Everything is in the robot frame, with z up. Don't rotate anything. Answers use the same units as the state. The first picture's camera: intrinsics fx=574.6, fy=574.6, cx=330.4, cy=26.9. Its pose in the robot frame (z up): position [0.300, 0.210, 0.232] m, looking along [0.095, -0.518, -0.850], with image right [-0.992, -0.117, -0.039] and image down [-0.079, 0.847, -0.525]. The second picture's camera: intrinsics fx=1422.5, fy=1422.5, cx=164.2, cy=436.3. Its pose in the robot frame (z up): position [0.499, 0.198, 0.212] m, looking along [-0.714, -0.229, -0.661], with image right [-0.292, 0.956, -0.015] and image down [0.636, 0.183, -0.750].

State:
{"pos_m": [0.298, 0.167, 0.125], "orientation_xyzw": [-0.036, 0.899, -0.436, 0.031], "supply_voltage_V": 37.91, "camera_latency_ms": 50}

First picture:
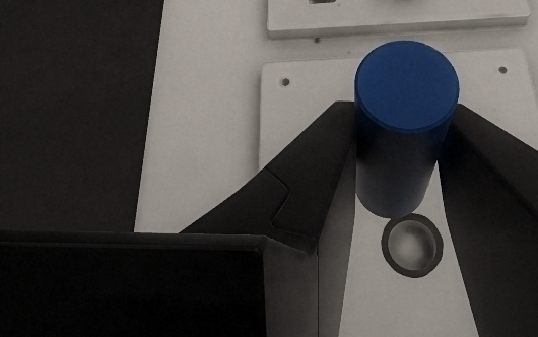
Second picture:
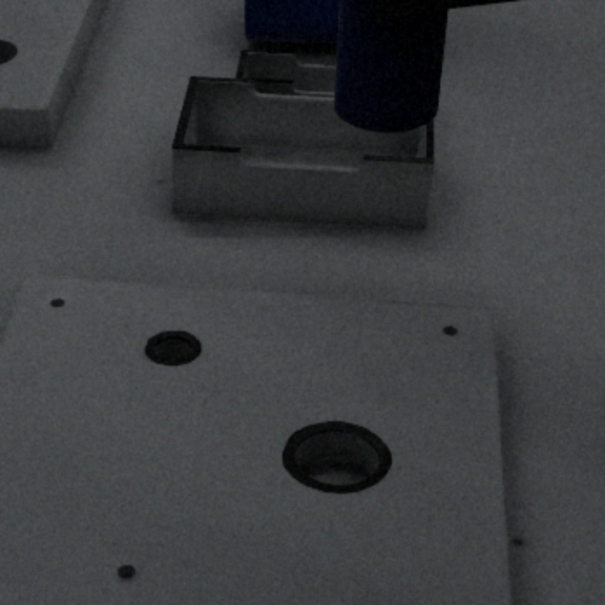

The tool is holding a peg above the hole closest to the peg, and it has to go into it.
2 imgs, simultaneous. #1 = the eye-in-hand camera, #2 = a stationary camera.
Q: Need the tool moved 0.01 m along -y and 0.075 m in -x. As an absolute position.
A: [0.223, 0.157, 0.125]
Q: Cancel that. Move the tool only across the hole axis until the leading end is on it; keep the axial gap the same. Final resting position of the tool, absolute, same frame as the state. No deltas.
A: [0.286, 0.162, 0.125]
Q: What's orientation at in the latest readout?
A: [-0.036, 0.899, -0.436, 0.031]
